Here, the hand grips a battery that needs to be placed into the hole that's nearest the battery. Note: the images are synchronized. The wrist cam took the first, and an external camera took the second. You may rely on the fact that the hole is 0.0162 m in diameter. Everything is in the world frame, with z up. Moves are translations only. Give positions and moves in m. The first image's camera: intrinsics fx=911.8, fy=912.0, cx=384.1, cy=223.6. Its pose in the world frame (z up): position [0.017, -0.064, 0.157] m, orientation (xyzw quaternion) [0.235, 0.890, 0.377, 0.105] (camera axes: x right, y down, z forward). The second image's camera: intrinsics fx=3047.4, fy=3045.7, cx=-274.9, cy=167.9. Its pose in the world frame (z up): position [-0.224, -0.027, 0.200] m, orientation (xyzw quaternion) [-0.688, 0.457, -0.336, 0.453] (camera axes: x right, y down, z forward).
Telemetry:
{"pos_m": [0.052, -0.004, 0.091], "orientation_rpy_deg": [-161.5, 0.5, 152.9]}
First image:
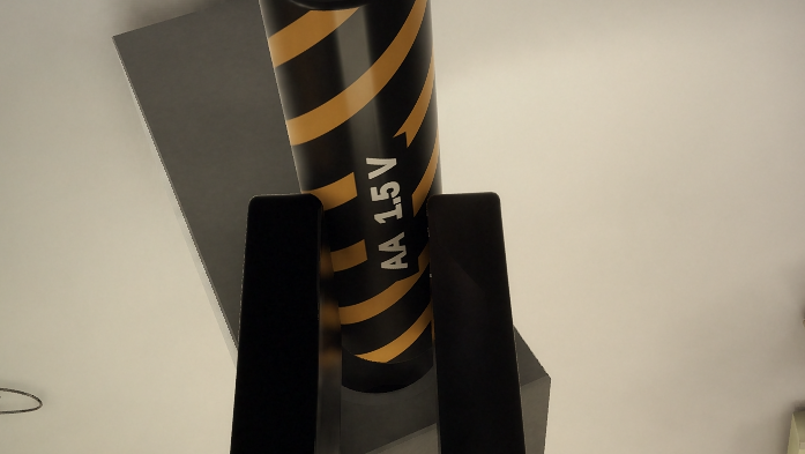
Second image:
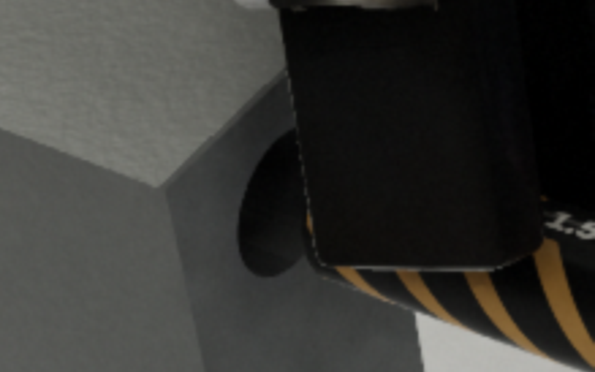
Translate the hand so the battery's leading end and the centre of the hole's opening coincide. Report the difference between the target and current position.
[0.005, 0.006, -0.002]
